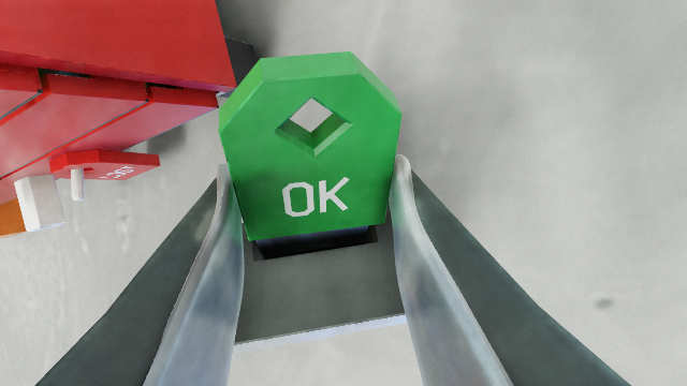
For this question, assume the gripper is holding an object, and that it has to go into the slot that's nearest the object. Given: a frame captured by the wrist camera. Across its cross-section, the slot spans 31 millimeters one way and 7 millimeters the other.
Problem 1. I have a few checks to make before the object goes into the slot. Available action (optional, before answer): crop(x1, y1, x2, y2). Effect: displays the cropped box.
crop(100, 10, 440, 350)
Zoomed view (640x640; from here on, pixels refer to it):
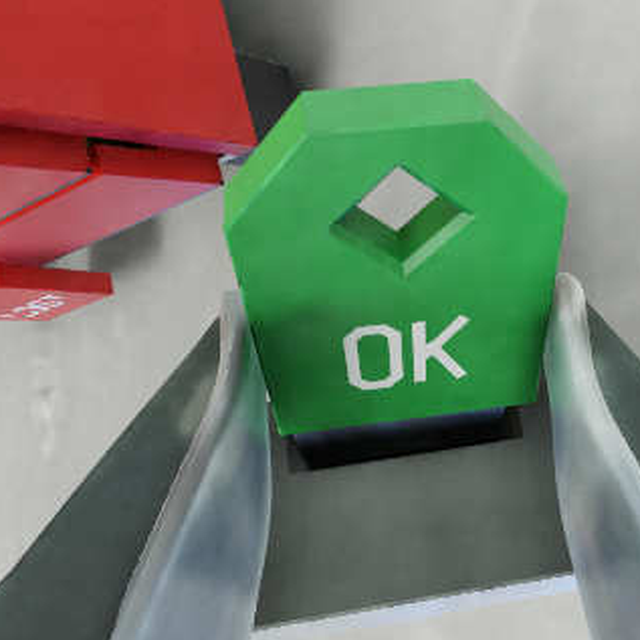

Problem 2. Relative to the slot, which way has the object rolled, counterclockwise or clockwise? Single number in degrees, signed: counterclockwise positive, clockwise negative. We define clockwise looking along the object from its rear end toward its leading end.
-1

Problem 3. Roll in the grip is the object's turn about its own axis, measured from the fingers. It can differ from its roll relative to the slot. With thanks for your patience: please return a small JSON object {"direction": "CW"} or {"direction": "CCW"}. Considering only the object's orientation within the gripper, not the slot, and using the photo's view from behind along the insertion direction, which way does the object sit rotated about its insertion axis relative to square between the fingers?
{"direction": "CCW"}

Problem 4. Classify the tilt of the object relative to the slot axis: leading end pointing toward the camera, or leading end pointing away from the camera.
toward

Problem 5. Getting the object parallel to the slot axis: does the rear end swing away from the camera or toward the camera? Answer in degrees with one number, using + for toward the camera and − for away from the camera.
17

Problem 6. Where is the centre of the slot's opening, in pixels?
[405, 430]

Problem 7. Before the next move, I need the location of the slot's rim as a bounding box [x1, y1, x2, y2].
[284, 388, 524, 474]

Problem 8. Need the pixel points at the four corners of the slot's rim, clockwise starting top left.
[284, 422], [514, 388], [524, 437], [289, 474]

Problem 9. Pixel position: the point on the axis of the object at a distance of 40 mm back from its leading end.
[392, 103]

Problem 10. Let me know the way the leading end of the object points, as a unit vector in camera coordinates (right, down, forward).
[-0.02, 0.64, 0.77]

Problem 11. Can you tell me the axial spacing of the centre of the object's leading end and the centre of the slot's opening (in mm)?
12.2 mm

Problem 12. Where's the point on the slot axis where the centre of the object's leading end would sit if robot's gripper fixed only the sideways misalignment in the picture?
[404, 400]

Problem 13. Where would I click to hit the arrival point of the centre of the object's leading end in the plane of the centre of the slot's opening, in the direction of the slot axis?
[407, 429]

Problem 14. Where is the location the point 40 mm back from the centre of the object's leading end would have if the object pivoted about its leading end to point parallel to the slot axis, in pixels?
[405, 221]
